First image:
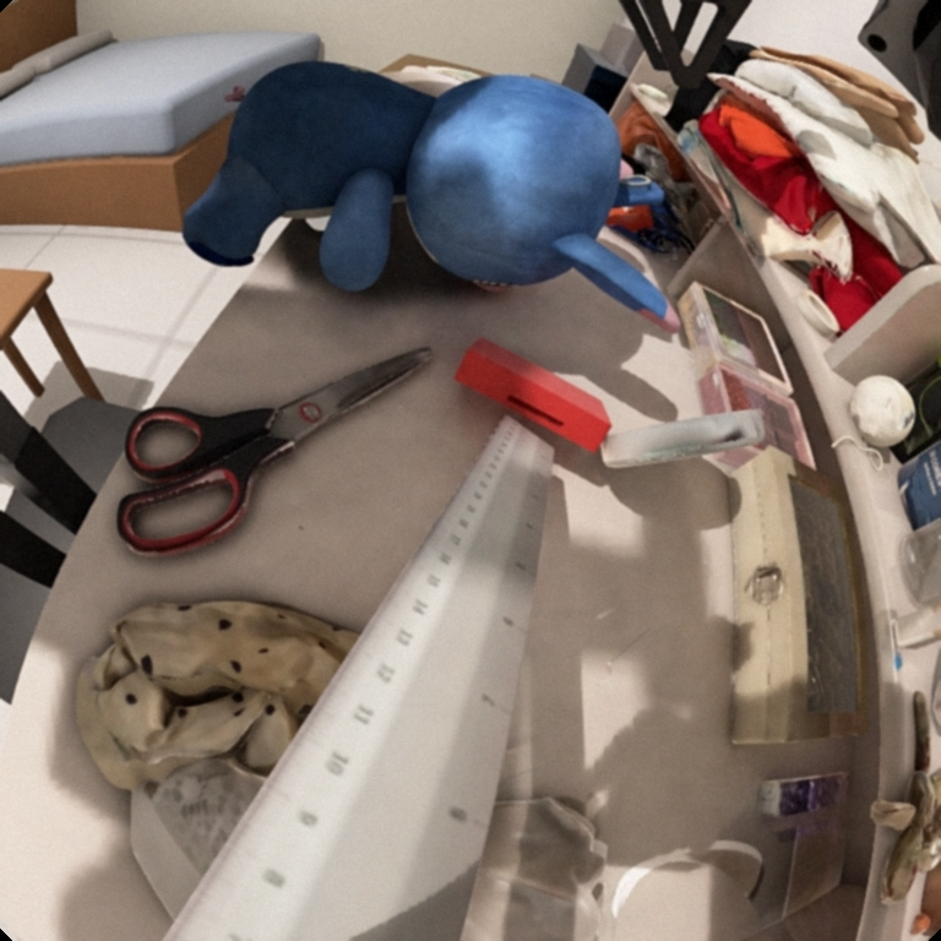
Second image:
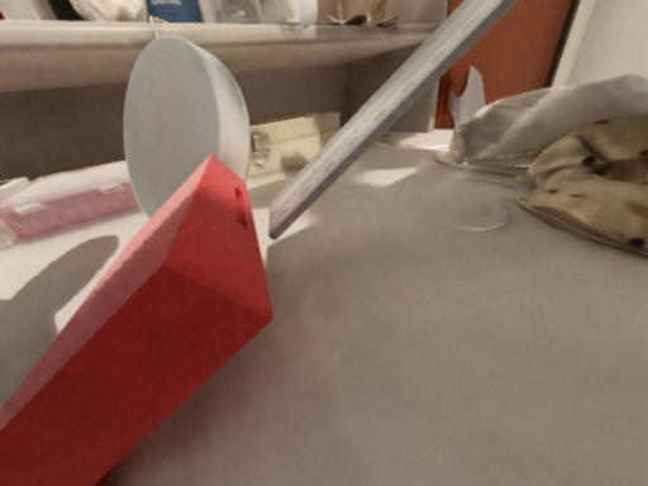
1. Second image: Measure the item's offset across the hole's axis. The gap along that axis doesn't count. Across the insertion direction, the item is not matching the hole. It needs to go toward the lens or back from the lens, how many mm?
Toward the lens, 6.0 mm.

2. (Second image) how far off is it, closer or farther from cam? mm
farther, 6.0 mm

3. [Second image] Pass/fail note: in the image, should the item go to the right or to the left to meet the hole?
To the left

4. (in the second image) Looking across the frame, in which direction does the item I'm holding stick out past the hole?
To the right.

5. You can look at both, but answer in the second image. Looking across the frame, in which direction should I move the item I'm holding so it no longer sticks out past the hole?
To the left.

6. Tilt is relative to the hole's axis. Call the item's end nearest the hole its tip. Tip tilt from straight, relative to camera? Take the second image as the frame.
5.3° away from the camera.
